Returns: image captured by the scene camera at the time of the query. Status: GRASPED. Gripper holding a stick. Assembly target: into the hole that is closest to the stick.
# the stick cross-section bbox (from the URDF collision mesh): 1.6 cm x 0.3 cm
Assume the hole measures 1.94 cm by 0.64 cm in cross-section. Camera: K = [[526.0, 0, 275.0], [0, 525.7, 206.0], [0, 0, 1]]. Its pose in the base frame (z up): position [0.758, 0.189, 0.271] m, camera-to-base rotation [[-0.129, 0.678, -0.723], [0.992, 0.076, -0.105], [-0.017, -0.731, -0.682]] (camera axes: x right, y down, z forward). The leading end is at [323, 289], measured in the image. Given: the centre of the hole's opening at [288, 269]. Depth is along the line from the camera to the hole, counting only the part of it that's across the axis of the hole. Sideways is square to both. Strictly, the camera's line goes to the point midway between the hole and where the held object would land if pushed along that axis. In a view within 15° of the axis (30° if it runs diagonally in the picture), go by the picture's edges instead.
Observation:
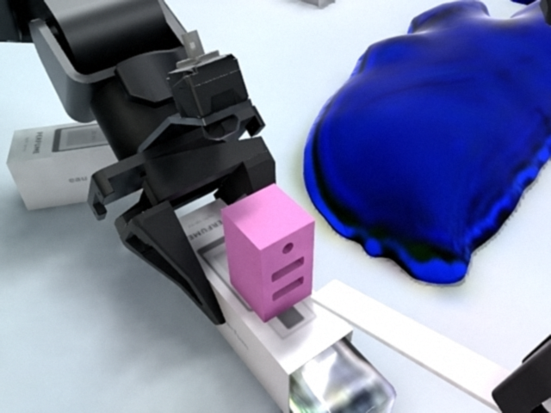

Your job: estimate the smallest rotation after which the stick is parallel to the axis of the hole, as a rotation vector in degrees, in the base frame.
[-12, 13, -4]

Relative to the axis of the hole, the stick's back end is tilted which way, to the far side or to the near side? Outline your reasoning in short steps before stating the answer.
If it were straight, the stick would be seen about 63° from end-on
It's seen about 50° from end-on
Its back end leans 63 - 50 = 13° to the near side, so its leading end points to the far side
Final answer: near side

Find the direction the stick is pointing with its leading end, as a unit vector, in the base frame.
[-0.64, -0.71, -0.31]

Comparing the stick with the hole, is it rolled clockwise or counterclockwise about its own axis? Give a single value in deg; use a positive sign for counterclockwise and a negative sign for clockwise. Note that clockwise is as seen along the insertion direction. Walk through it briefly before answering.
Across its leading end, its midline runs from [310, 299] to [335, 281]
Matched to the hole, that would run from [310, 299] to [335, 280]
So it's rolled about 0°
Final answer: 0

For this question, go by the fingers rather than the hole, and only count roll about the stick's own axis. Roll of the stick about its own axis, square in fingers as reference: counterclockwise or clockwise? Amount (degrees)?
counterclockwise, 2 degrees

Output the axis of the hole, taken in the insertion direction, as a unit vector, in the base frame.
[-0.73, -0.69, 0.00]
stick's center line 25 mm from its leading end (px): [363, 312]
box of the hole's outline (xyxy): [271, 255, 304, 283]
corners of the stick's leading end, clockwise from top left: [309, 296], [334, 278], [335, 283], [310, 301]
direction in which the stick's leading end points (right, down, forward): [-0.61, -0.26, 0.75]

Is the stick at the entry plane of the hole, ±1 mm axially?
no
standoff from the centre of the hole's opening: 19.9 mm
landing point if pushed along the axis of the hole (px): [296, 263]
